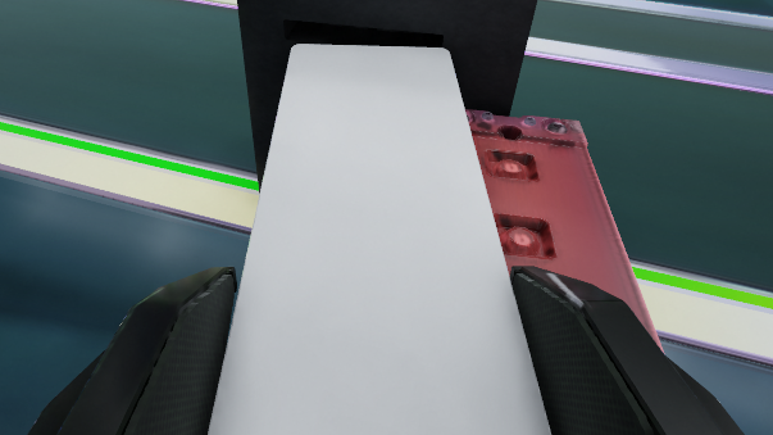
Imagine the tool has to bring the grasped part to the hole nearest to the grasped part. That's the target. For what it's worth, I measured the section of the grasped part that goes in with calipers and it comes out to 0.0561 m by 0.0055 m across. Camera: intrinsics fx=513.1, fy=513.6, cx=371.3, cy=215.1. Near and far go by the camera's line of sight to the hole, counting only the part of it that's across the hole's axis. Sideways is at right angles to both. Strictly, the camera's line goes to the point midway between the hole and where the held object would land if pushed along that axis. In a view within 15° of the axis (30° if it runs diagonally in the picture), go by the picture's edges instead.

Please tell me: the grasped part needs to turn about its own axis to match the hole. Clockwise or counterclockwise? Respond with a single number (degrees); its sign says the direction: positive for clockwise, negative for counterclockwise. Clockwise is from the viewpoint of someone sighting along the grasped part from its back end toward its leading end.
0
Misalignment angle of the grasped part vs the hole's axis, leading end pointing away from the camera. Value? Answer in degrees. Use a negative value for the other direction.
-1
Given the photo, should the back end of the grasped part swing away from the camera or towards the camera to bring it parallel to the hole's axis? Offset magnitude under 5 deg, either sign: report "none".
none
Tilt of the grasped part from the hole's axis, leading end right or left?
left
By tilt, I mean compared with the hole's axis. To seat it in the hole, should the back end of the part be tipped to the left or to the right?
left
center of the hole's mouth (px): (362, 38)
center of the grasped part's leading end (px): (370, 51)
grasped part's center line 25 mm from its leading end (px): (371, 87)
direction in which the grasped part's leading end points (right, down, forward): [-0.01, -0.69, 0.72]
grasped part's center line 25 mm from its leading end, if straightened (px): (360, 81)
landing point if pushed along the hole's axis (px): (372, 45)
